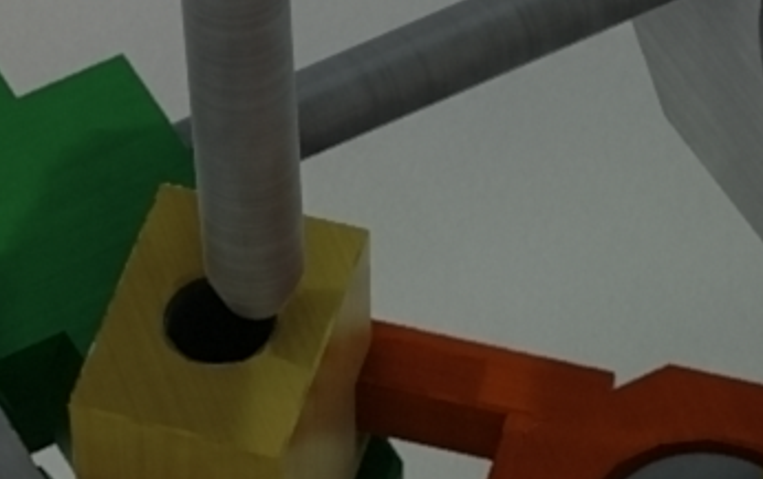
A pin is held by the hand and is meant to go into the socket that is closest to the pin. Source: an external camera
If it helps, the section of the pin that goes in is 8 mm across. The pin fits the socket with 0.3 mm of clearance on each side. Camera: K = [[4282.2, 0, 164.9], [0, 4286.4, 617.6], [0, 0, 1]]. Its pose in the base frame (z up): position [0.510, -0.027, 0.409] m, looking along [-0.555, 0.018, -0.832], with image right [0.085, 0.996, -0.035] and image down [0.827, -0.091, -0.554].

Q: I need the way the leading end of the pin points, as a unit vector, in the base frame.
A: [0.02, 0.03, -1.00]
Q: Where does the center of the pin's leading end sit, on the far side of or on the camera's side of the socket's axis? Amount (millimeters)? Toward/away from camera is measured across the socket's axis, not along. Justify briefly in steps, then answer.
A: Leading end at (257, 295), socket at (219, 316)
Gap along the axis ≈ 3.7 mm
Pushed straight in, it lands at (258, 324)
Its miss has a component of 9.4 px towards the camera
Scale that way ≈ 9.89 px/mm
Offset = 9.4 / 9.89 = 1.0 mm
So: camera's side, 1.0 mm
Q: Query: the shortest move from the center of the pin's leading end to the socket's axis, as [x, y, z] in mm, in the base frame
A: [-1.2, -3.0, 0.0]
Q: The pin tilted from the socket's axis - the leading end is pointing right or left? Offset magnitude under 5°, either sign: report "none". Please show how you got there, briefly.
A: Leading end at (257, 295)
30 mm back along its center line: (238, 40)
If it were straight, that would be at (250, 44)
The difference has a component of 11.9 px left
At about 13.56 px/mm, that's 11.9 / 13.56 = 0.9 mm
Its top leans asin(0.9 / 30) = 2° that way, so its leading end points right
So: none
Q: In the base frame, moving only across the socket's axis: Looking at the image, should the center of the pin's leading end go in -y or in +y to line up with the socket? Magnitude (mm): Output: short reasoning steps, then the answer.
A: Move right ≈ -3.1 mm, along [0.07, 1.00, 0.00]
Move away from the camera ≈ 0.9 mm, along [-1.00, 0.07, 0.00]
y: -3.1 × 1.0 + 0.9 × 0.07 = -3.0 mm
So: -y, 3.0 mm
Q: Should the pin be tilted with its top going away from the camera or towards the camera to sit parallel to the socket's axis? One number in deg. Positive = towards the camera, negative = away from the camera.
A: 1
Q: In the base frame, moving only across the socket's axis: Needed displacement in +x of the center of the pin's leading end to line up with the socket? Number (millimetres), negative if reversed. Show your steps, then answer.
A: Move right ≈ -3.1 mm, along [0.07, 1.00, 0.00]
Move away from the camera ≈ 0.9 mm, along [-1.00, 0.07, 0.00]
x: -3.1 × 0.07 + 0.9 × -1.0 = -1.1 mm
So: -1.1
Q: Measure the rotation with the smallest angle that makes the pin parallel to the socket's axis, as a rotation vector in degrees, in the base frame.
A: [-2, 1, 0]
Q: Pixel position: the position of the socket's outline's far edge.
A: (217, 272)
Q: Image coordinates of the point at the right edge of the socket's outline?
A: (274, 314)
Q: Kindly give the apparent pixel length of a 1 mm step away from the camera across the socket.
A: 9.9
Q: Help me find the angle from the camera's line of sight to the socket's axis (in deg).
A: 38°
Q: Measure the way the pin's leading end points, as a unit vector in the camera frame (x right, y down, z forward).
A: [0.06, 0.56, 0.82]
